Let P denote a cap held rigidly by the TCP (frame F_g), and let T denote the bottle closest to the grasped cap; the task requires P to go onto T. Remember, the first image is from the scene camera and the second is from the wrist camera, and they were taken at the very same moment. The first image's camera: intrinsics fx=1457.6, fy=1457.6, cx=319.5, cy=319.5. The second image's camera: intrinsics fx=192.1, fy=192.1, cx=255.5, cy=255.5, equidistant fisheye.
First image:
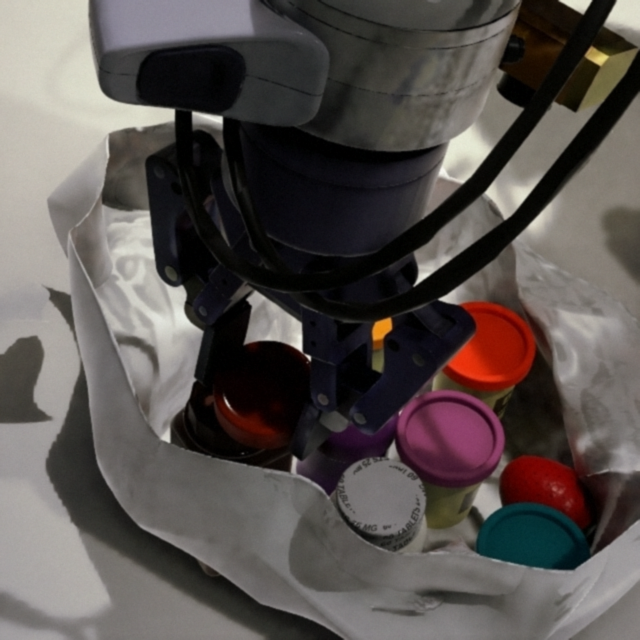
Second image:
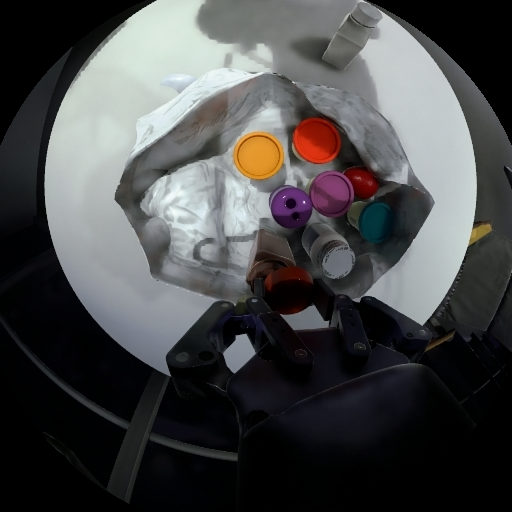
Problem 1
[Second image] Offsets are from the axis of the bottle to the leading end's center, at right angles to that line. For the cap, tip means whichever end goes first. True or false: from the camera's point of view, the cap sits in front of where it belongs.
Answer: True
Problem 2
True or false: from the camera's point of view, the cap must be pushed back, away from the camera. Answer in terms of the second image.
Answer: True
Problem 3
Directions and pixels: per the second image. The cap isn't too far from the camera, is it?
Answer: No, it isn't.
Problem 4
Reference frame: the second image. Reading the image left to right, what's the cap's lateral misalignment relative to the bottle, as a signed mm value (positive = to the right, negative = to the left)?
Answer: +14.7 mm
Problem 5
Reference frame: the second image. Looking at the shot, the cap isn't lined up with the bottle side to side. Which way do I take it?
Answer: Left
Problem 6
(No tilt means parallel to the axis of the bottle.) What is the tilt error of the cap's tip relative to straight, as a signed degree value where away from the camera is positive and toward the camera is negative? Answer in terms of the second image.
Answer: -10.2°
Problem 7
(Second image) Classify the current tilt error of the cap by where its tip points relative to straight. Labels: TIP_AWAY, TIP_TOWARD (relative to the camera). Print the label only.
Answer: TIP_TOWARD
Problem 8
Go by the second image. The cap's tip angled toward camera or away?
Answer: toward
